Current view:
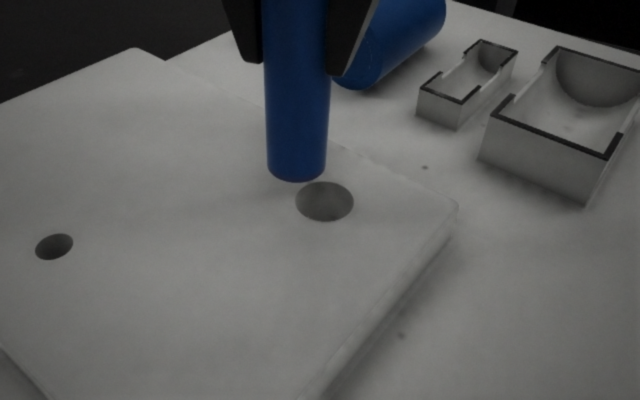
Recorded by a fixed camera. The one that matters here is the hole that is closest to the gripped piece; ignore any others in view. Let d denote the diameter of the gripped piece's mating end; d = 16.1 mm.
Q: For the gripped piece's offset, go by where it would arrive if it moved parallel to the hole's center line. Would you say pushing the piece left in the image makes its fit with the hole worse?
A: Yes

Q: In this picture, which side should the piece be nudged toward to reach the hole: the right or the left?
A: It should be nudged toward the right.

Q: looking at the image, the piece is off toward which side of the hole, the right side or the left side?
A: the left side
